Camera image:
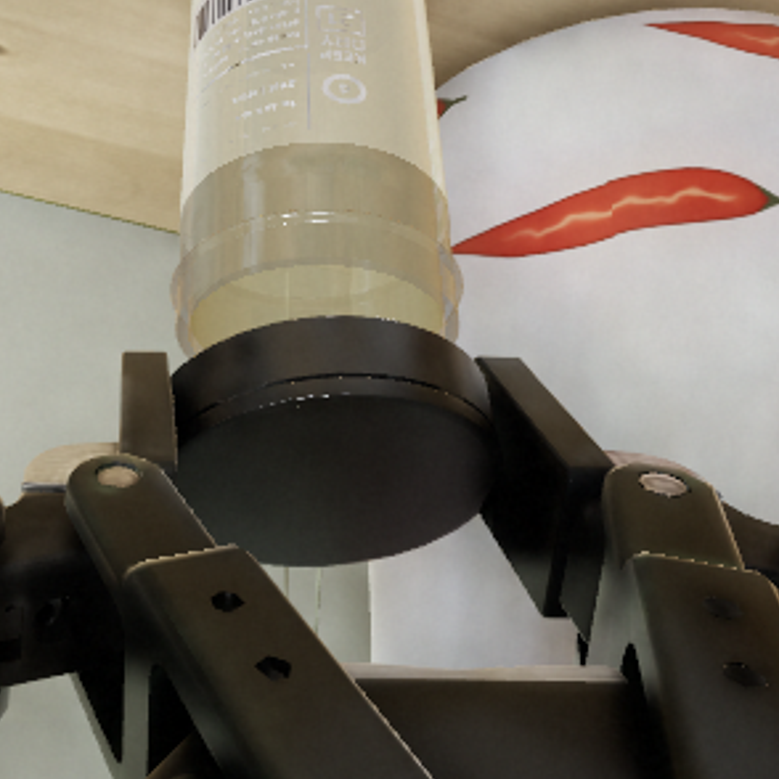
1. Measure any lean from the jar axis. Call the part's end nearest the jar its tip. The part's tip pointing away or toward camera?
away

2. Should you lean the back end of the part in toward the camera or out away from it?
away

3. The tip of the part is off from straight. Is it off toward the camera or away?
away

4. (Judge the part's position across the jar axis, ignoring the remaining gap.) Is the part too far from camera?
No

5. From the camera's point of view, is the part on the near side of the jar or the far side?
The near side.

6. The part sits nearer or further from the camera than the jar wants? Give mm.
Nearer, 3.4 mm.

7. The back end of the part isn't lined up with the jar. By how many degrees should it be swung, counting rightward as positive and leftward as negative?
-5.4°

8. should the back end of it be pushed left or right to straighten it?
left
